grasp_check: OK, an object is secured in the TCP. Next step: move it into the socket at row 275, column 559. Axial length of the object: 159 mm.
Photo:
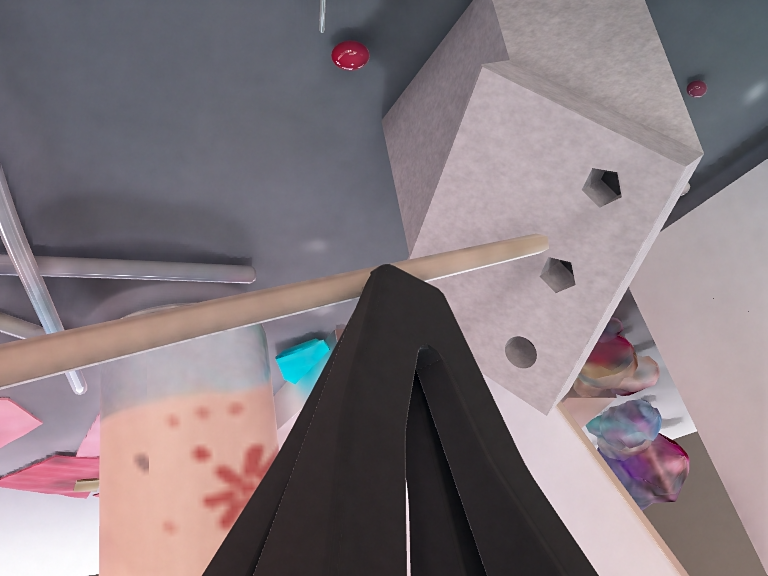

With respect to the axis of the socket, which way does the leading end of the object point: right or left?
Right

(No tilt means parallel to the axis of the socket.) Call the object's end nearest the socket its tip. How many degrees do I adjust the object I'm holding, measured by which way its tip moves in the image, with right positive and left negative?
-5°

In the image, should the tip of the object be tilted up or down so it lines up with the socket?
up

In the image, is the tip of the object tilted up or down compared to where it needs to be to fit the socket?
down

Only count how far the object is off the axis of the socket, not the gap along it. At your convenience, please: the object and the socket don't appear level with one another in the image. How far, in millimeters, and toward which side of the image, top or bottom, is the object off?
Toward the top, 10 mm

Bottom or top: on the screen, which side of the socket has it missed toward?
top

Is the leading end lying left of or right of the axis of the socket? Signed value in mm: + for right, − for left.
-1

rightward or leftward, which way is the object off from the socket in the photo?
leftward
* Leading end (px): [544, 243]
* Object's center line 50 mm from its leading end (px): [418, 272]
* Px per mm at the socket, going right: 4.0
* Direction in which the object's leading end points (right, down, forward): [0.61, -0.15, 0.78]
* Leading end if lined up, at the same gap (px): [546, 286]
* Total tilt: 9°
